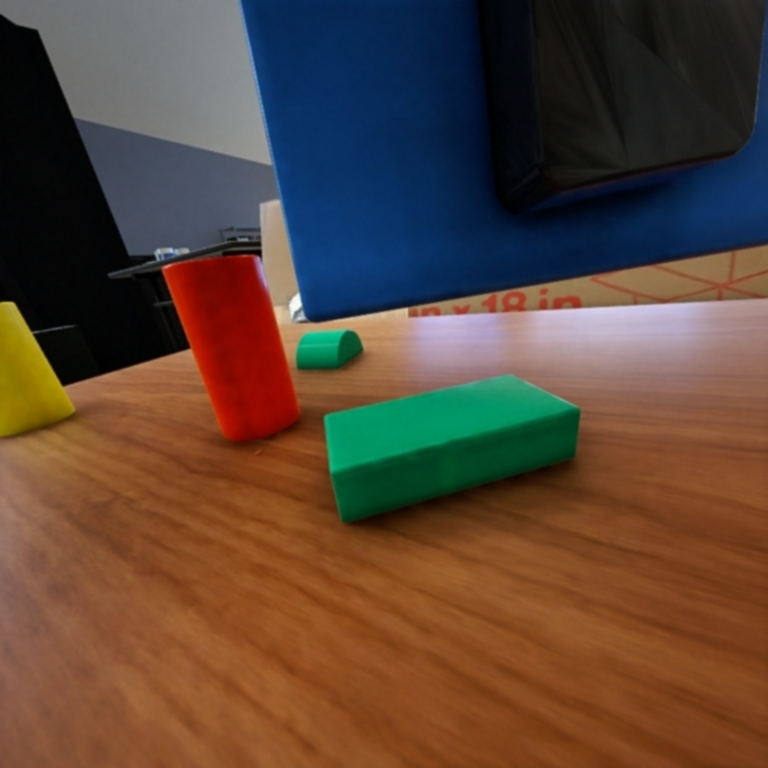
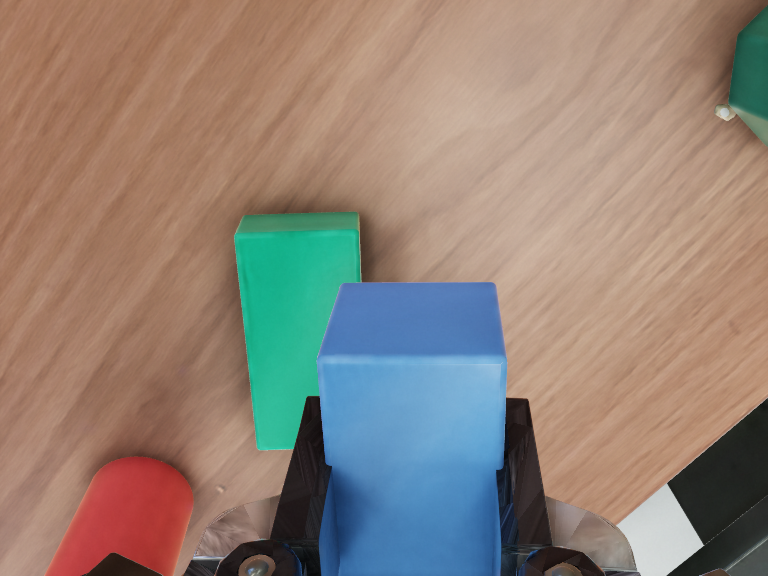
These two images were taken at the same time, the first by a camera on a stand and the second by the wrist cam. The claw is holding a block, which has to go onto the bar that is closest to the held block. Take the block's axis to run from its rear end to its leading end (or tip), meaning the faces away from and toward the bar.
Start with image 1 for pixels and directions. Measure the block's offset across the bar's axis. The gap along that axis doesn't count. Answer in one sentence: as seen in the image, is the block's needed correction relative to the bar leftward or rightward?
Its needed correction is leftward.
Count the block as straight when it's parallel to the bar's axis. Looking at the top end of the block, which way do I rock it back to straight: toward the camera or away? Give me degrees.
Toward the camera, 6°
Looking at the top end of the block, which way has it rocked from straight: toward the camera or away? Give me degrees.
Away from the camera, 6°
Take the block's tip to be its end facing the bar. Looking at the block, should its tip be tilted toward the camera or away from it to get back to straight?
away
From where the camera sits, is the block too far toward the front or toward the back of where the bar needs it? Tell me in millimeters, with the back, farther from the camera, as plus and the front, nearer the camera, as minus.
-22.2 mm
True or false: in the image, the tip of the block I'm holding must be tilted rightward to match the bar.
False
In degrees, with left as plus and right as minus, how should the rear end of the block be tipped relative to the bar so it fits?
-3°
